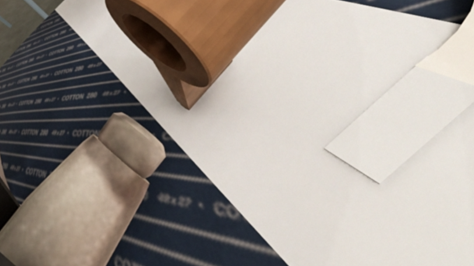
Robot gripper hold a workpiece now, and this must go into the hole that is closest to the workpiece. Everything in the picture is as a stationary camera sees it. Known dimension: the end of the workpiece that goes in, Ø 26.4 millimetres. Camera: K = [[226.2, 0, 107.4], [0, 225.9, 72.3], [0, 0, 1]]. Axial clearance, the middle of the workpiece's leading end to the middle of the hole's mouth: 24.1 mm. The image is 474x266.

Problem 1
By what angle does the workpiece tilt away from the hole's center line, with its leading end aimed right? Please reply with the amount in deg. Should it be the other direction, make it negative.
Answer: -4
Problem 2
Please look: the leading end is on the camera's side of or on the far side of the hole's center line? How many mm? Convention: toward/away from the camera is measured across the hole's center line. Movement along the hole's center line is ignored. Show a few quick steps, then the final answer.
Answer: Leading end at (141, 129), hole at (152, 43)
Gap along the axis ≈ 24.1 mm
Pushed straight in, it lands at (187, 78)
Its miss has a component of 4.3 px away from the camera
Scale that way ≈ 0.72 px/mm
Offset = 4.3 / 0.72 = 6.0 mm
Answer: far side, 6.0 mm
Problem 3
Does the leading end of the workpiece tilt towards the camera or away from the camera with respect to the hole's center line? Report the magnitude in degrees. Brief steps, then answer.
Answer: Leading end at (141, 129)
30 mm back along its center line: (85, 203)
If it were straight, that would be at (83, 194)
The difference has a component of 6.7 px towards the camera
At about 1.38 px/mm, that's 6.7 / 1.38 = 4.9 mm
Its tail end leans asin(4.9 / 30) = 9° that way, so its leading end points away from the camera
Answer: away, 9 deg
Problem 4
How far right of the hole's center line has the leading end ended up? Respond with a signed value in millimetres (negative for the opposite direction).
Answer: 16.8
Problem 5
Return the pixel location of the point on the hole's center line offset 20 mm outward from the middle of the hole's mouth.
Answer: (112, 87)
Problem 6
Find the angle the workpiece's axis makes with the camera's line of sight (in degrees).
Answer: 84 deg
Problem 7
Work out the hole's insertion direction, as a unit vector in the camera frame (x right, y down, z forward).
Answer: [0.68, -0.74, 0.03]
